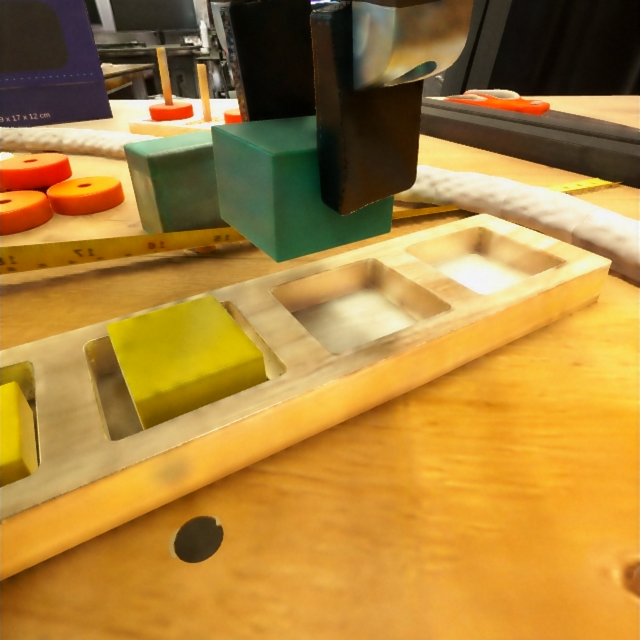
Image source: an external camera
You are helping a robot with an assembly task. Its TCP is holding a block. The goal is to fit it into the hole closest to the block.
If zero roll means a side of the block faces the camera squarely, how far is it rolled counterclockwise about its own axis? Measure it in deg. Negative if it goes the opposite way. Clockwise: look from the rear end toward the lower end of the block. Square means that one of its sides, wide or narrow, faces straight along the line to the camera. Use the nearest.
32
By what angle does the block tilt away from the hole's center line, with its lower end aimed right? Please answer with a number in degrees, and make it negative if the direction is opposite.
-2
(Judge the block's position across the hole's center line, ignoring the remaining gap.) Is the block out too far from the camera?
Yes
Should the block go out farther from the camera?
No
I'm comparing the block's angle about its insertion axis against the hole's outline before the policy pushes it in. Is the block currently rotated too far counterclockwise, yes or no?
Yes.
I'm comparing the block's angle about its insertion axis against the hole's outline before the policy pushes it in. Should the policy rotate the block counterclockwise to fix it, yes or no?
No.
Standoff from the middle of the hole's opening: 20.6 mm
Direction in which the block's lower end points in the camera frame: [-0.02, 0.83, 0.56]
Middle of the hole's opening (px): [356, 297]
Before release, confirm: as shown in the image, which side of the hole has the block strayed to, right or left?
Left
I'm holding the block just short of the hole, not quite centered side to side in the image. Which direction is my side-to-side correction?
Rightward.
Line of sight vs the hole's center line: 59°
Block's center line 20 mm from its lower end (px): [303, 147]
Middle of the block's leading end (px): [303, 226]
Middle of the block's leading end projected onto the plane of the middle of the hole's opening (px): [306, 292]
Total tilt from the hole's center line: 2°
